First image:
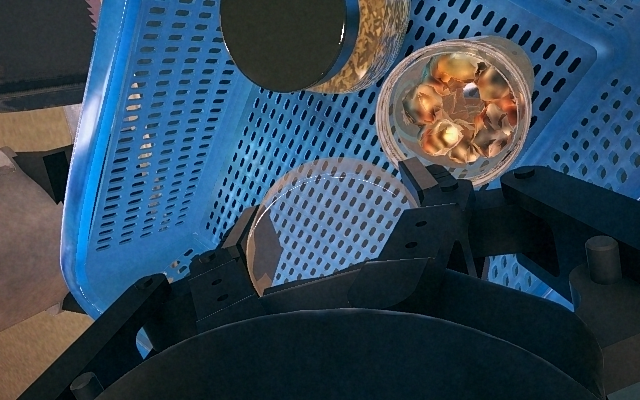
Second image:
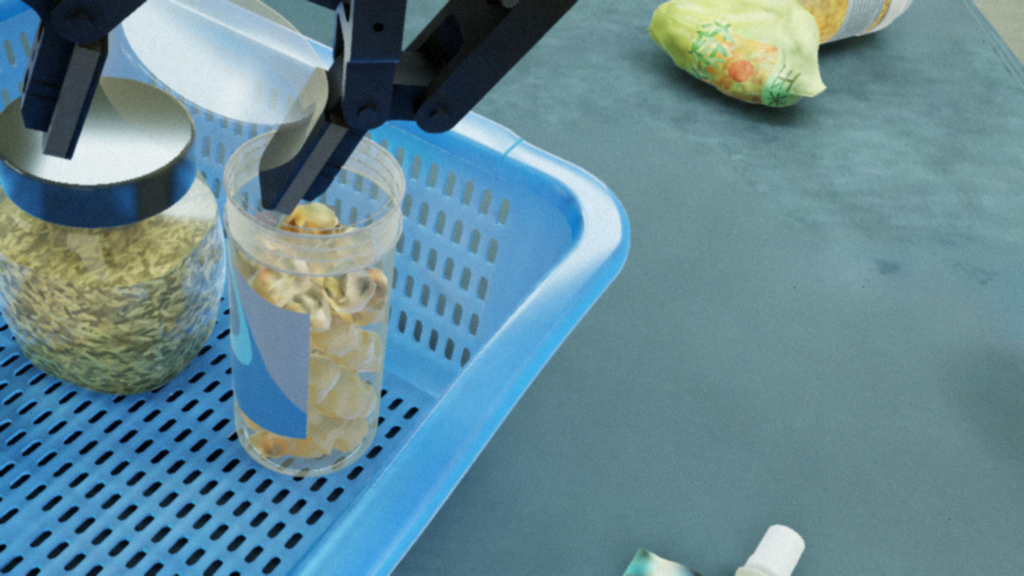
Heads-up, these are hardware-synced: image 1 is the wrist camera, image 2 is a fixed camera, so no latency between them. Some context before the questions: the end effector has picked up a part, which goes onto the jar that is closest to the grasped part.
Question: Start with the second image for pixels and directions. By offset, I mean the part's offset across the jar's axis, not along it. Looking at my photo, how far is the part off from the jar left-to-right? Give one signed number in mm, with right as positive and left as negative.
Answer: -29.6 mm
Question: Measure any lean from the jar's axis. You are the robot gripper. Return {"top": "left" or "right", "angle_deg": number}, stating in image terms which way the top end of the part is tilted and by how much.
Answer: {"top": "right", "angle_deg": 22}
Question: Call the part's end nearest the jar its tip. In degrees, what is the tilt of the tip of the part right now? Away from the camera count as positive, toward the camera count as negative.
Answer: +5°
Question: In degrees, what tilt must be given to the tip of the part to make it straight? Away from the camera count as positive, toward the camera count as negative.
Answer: -5°
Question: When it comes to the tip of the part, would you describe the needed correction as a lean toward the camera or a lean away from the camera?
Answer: Toward
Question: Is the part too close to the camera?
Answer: Yes.
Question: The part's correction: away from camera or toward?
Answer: Away from the camera.
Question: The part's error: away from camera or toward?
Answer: Toward the camera.
